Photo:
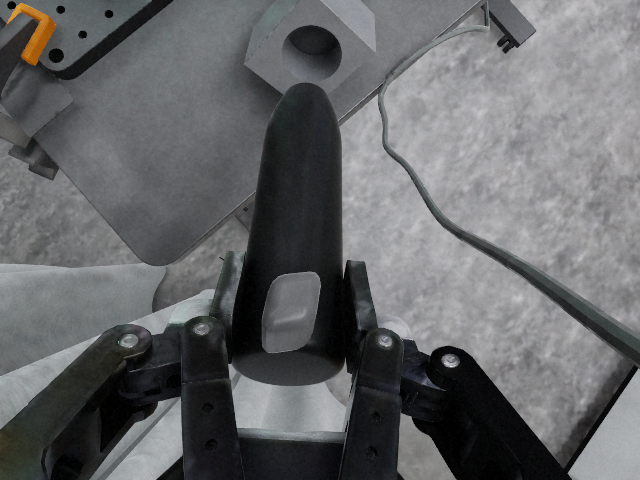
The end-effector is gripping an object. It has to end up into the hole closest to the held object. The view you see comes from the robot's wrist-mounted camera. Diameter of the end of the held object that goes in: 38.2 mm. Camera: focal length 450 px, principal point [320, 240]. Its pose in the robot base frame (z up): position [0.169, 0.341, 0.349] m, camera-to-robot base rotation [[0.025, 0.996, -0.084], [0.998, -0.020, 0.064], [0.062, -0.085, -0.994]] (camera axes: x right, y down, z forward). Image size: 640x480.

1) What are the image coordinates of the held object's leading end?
[306, 101]

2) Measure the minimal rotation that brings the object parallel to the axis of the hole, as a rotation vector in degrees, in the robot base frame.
[1, 0, -1]

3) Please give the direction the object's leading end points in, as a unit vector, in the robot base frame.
[-0.85, 0.09, -0.53]

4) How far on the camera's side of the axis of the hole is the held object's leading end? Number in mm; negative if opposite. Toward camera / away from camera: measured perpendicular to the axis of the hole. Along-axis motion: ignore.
10

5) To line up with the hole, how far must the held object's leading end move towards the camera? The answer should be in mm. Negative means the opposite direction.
-10

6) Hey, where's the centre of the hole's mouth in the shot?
[311, 55]

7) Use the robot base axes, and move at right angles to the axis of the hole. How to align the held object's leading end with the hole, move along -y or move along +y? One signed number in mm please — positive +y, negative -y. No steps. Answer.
-1

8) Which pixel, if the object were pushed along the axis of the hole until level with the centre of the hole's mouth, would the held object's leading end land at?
[312, 39]

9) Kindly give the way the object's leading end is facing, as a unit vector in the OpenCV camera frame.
[0.03, -0.80, 0.60]

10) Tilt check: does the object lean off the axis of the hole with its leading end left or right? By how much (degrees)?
1.0° left

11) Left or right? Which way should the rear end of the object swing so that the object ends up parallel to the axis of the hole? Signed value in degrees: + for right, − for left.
-1.0

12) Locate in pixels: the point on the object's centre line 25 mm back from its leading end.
[303, 131]
